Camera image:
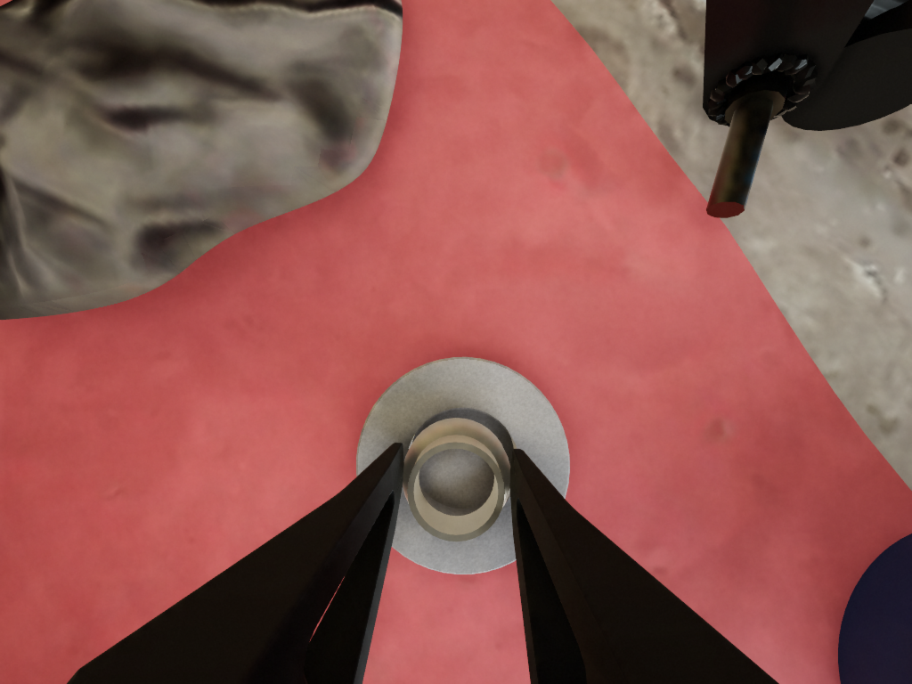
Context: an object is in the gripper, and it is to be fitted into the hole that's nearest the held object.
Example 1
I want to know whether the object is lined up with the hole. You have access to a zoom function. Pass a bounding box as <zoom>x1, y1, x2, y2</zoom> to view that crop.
<zoom>350, 350, 600, 600</zoom>
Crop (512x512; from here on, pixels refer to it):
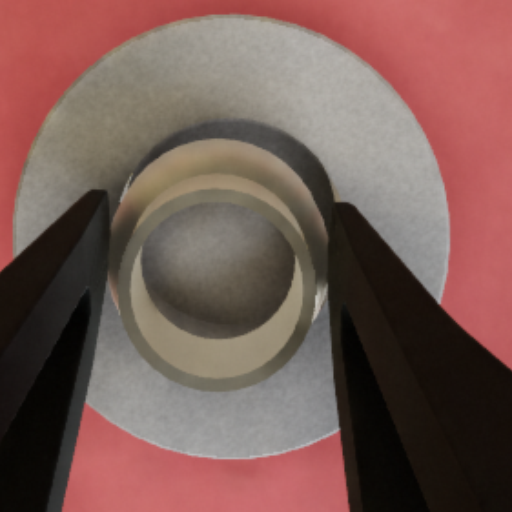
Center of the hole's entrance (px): [230, 234]
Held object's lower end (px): [218, 246]
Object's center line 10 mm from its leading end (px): [217, 268]
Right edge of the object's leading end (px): [325, 245]
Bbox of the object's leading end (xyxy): [113, 139, 324, 354]
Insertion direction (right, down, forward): [0.01, 0.05, 1.00]
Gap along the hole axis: 4.7 mm
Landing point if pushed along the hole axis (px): [218, 237]
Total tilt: 1°
